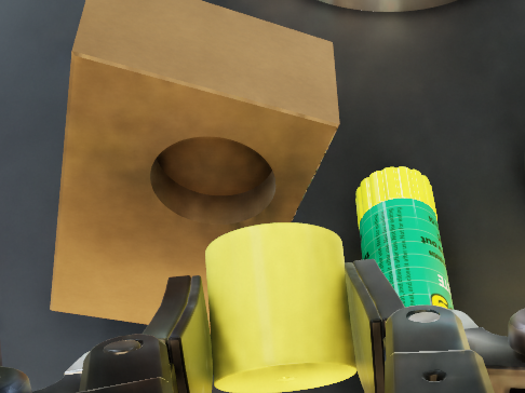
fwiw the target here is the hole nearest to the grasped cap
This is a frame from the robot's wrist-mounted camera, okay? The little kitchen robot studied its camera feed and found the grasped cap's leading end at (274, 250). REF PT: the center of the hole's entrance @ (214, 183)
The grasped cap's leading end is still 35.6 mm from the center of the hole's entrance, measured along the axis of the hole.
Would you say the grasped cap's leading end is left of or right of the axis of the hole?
Right
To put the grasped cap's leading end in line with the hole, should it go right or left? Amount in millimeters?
Left, 15.0 mm
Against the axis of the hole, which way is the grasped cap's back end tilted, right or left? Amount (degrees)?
Right, 5.7°
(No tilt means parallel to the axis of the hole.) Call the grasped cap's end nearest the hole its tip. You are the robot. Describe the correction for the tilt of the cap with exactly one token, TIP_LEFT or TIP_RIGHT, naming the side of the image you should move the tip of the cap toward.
TIP_RIGHT
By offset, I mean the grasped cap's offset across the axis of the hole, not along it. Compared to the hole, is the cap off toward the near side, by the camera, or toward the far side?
Toward the near side, 16.7 mm.
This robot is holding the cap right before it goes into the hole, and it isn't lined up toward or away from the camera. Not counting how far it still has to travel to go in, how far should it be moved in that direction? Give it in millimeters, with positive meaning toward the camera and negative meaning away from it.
-16.7 mm
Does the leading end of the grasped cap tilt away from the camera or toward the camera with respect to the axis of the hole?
Toward
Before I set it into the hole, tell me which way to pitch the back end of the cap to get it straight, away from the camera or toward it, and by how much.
Toward the camera by 17.0°
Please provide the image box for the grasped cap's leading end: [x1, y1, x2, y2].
[205, 222, 342, 273]
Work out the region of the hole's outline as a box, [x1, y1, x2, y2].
[150, 136, 275, 224]
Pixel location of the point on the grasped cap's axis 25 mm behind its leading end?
(284, 360)
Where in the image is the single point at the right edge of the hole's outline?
(275, 187)
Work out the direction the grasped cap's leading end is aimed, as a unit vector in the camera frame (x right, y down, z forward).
[-0.12, -0.95, 0.29]
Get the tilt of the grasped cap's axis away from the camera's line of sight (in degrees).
68.4°
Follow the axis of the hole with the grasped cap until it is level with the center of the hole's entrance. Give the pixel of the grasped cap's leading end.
(274, 140)
